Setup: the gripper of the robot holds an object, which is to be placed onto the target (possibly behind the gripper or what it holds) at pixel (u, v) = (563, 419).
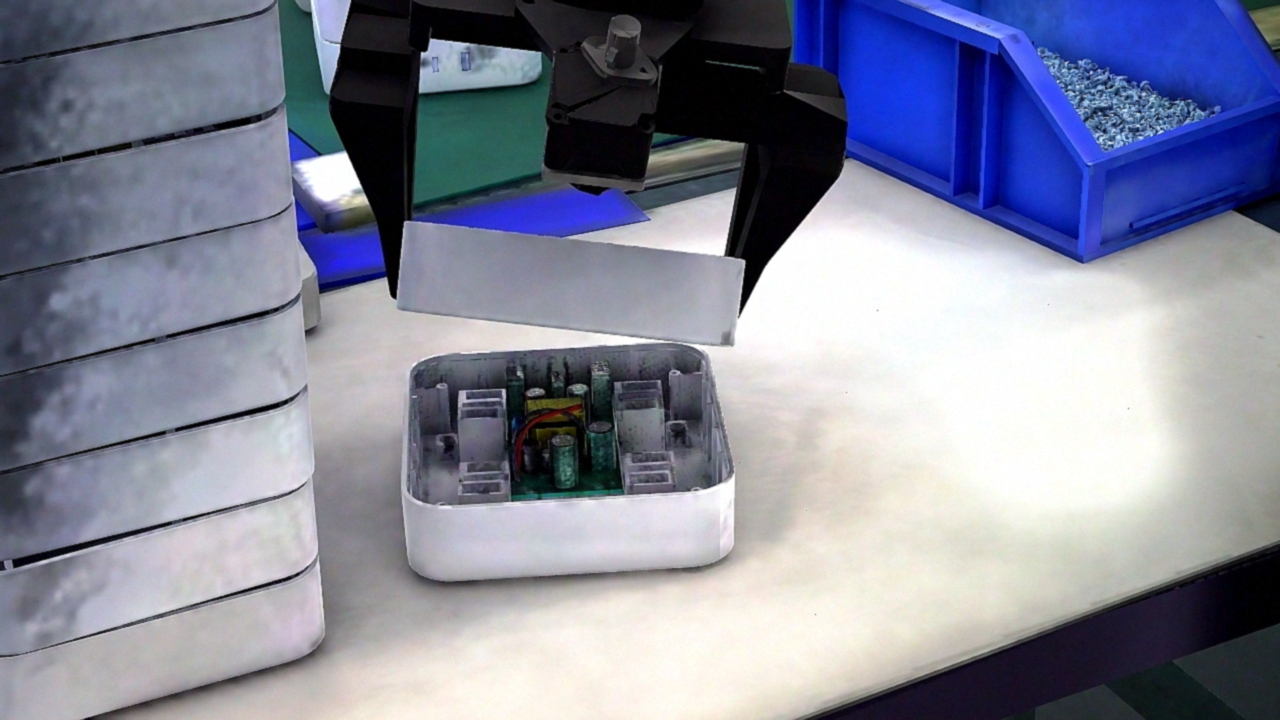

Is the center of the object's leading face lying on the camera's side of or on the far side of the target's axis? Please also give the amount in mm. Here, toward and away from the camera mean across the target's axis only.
Far side, 0.2 mm
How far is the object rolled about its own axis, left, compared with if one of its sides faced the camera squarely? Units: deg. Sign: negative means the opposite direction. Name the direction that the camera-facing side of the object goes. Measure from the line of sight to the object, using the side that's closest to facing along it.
-2
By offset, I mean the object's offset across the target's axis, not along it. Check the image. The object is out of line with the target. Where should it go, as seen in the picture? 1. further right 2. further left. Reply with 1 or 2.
2
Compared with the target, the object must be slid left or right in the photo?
Left
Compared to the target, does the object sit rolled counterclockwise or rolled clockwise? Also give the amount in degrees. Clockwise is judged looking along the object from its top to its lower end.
Clockwise, 2°
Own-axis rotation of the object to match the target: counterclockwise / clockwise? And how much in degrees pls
Counterclockwise, 2°
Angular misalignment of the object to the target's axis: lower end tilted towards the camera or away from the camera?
Towards
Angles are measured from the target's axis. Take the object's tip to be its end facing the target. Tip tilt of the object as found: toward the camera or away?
As found, the tip is tilted 26° toward the camera.
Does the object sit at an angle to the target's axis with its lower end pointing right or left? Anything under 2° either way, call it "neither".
Left
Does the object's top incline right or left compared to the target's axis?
Right
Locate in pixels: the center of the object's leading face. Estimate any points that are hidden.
(561, 327)
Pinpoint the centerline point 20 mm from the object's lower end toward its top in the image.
(569, 258)
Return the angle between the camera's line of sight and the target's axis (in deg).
61°
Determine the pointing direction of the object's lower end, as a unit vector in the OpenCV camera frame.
[-0.11, 0.99, 0.02]
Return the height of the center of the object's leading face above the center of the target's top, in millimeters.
29.9 mm
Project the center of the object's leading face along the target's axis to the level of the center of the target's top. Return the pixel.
(565, 418)
